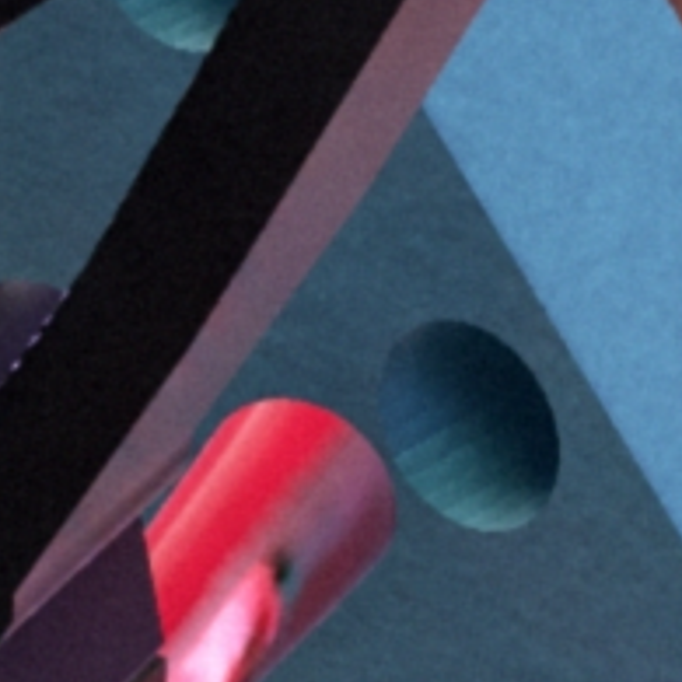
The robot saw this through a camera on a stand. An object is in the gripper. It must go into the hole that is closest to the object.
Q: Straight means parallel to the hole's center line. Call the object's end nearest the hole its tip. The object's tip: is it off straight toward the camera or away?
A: Away, by 13°.
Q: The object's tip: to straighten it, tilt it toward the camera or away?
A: Toward, by 13°.
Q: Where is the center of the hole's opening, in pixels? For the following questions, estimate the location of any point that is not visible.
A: (468,426)
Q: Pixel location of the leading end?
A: (301,492)
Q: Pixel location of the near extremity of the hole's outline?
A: (540,384)
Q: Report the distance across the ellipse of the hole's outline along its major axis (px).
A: 226
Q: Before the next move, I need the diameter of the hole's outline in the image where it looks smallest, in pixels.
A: 163
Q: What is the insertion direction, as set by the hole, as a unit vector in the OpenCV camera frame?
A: [0.61, -0.41, 0.68]
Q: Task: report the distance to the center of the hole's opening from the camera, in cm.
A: 41.7 cm
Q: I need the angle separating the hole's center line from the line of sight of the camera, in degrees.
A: 44
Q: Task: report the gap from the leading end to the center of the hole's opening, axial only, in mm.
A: 20.4
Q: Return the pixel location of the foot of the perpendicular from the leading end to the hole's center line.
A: (311,517)
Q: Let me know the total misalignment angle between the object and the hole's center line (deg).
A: 18
